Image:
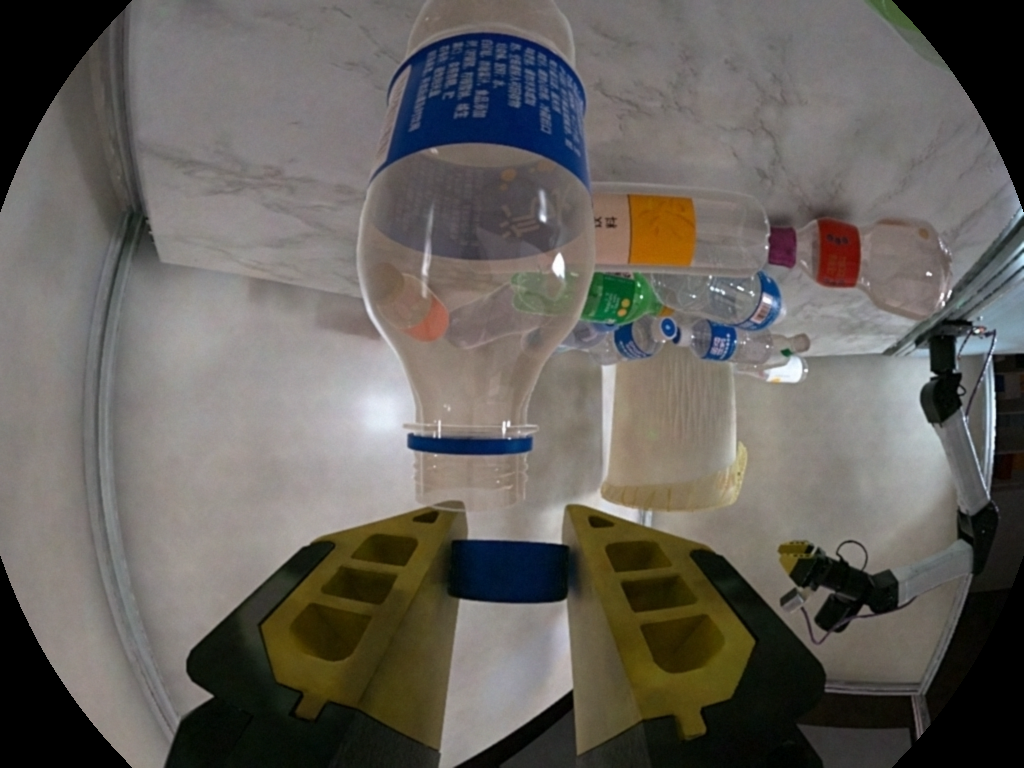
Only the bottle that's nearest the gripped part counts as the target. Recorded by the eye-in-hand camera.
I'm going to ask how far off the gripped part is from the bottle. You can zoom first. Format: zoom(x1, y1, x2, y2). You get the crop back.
zoom(320, 330, 670, 680)
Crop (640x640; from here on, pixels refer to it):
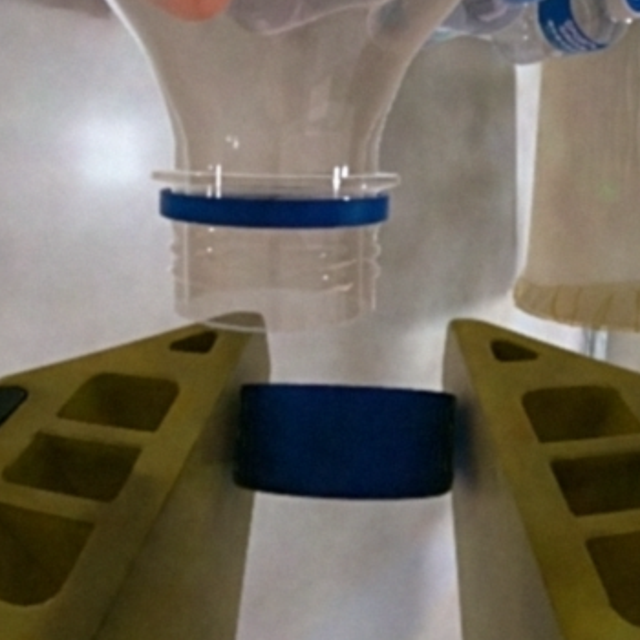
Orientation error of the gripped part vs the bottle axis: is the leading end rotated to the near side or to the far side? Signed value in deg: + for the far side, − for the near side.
25
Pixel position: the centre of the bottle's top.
(273, 307)
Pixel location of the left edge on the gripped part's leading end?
(231, 387)
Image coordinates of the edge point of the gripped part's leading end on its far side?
(337, 402)
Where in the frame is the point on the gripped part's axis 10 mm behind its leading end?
(340, 472)
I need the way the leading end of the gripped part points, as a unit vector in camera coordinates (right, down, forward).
[0.04, -0.87, 0.50]
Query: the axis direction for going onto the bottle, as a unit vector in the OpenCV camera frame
[0.03, -1.00, 0.08]
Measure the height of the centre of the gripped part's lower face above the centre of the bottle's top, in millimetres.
11.0
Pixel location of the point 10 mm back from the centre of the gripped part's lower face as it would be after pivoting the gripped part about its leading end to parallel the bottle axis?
(341, 464)
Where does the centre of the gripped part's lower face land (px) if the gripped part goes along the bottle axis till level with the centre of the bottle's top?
(346, 312)
